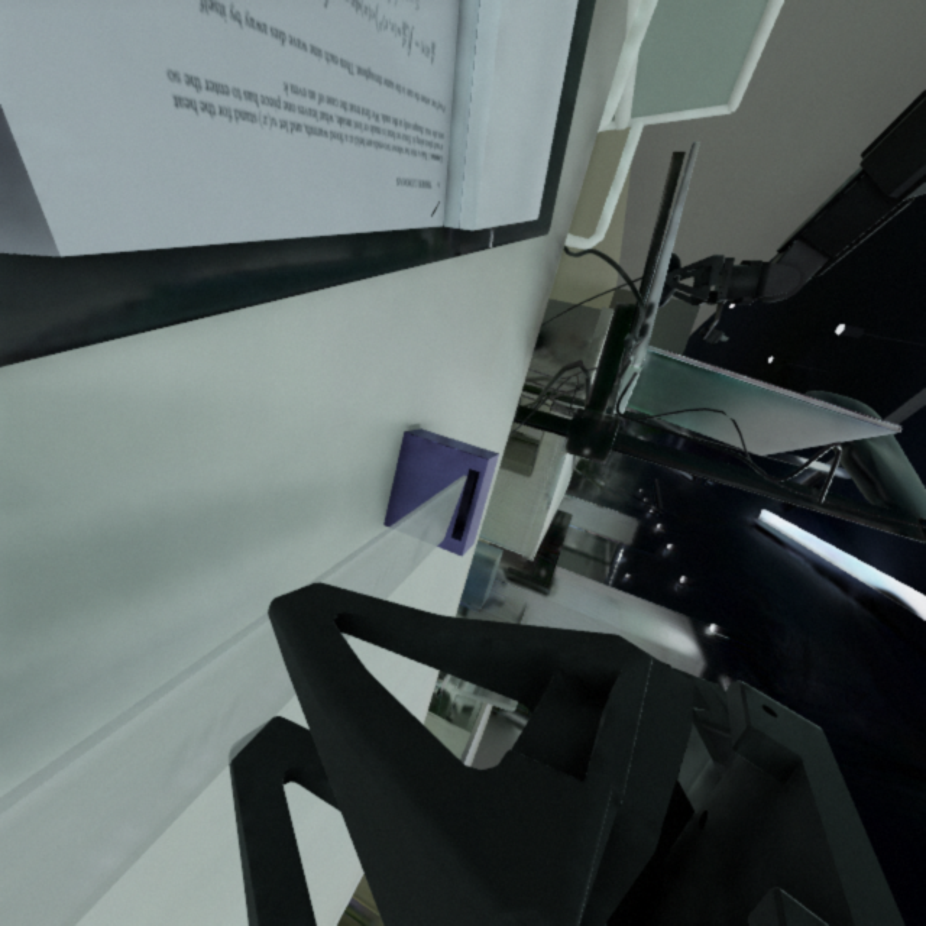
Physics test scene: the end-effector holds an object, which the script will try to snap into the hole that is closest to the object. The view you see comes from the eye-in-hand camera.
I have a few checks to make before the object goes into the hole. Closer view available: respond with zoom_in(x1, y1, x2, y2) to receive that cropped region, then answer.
zoom_in(310, 430, 480, 600)
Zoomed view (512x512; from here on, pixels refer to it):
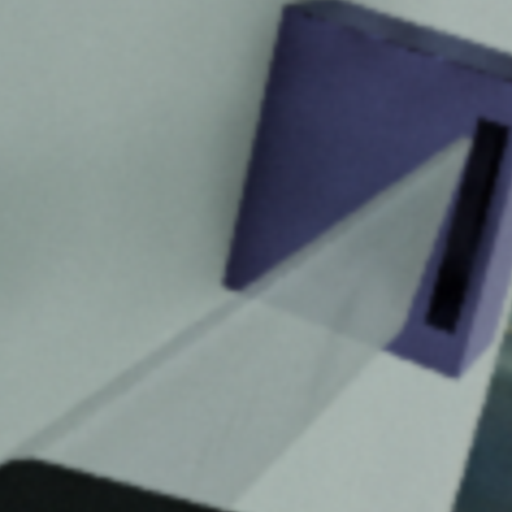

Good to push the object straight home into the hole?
No. Tilt the object's back end 3° to the left, pivoting on its leading end. Twist it 6° anticlockwise, as seen from its back end. Shift the object 2.7 mm toward the bottom of the picture. Then slide it straight in.
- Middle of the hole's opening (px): (466,228)
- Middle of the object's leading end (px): (432,234)
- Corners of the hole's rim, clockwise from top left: (479,116), (510,127), (454,335), (424,323)
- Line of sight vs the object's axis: 24°
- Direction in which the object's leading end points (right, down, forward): [0.28, -0.17, 0.95]
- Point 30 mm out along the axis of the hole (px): (416,266)
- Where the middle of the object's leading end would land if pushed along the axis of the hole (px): (459,215)
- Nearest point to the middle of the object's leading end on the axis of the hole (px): (439,248)
